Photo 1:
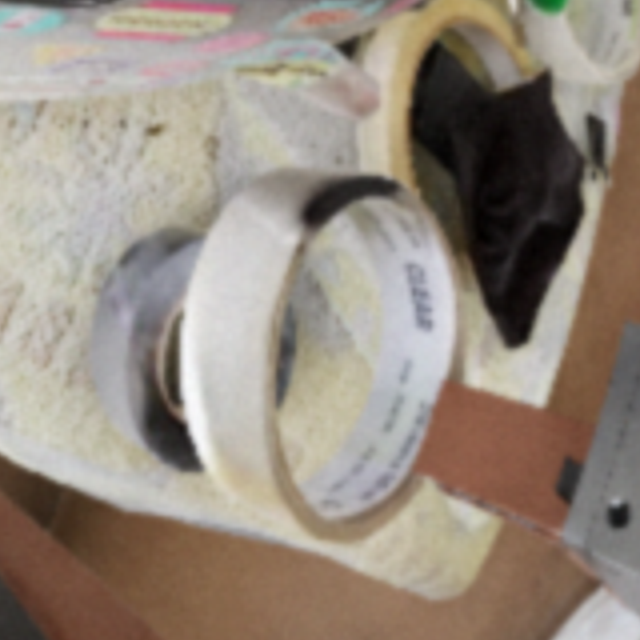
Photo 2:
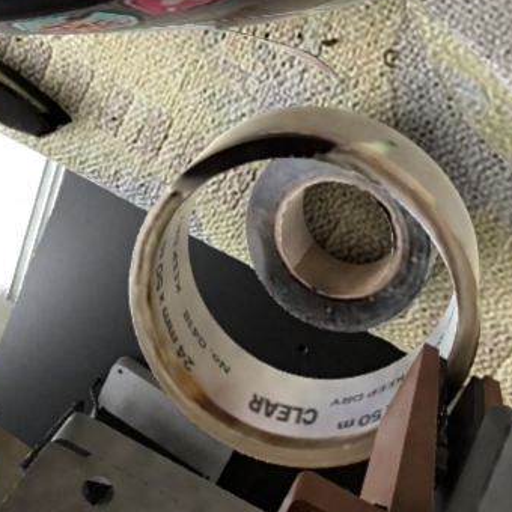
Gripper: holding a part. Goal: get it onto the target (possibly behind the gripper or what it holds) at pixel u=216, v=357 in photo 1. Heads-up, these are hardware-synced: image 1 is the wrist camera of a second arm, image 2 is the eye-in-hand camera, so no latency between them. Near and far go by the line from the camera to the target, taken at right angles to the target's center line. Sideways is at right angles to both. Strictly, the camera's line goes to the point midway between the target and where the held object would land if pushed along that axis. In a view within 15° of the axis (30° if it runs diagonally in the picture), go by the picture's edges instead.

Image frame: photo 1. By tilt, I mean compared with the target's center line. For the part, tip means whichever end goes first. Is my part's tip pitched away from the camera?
No.
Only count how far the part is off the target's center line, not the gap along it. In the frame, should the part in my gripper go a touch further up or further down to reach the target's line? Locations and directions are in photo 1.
down
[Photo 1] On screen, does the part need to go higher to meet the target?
No
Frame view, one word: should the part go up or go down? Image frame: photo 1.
down
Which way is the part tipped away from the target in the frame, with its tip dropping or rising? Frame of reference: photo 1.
dropping
